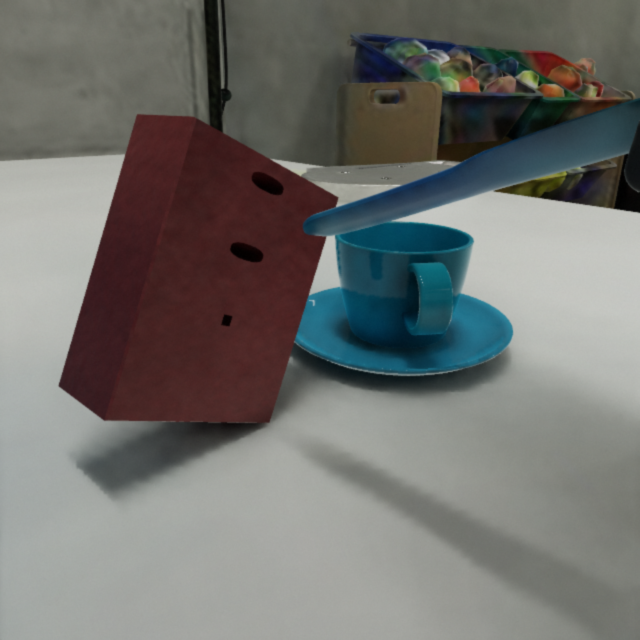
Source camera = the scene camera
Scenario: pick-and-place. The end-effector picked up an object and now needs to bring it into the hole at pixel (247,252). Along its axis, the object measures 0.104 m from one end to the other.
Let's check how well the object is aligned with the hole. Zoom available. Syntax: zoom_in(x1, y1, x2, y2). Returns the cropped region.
zoom_in(150, 60, 430, 340)
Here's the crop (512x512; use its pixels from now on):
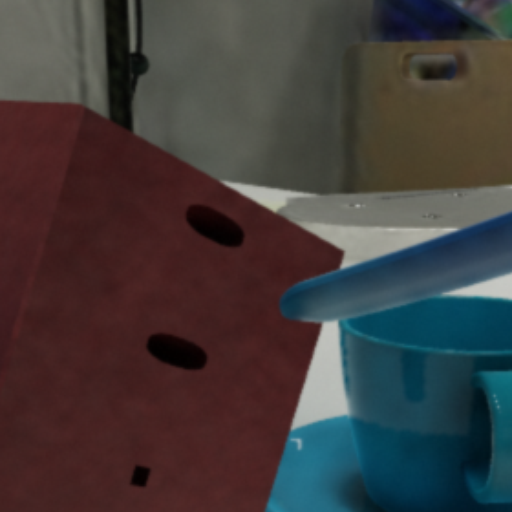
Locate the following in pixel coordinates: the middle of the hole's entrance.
[178, 352]
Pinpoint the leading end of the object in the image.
[288, 312]
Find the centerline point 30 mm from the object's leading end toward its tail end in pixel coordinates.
[464, 258]
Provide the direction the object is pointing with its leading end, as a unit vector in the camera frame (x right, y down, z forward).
[-0.72, 0.11, 0.68]
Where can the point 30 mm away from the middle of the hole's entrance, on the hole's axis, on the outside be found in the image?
[320, 391]
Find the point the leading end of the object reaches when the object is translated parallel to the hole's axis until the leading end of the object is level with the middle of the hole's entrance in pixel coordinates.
[190, 291]
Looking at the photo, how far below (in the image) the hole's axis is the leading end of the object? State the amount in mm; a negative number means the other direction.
-9.5
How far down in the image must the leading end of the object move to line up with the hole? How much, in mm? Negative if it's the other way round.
9.5
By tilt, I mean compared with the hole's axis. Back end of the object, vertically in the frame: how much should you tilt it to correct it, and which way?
21°, down
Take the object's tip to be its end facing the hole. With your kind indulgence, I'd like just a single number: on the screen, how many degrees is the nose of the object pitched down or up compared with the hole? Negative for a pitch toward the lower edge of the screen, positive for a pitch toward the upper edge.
-21°
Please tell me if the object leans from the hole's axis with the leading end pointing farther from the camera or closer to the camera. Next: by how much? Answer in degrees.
Farther, 4°
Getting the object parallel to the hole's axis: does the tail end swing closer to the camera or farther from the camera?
Farther
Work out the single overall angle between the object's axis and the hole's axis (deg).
21°
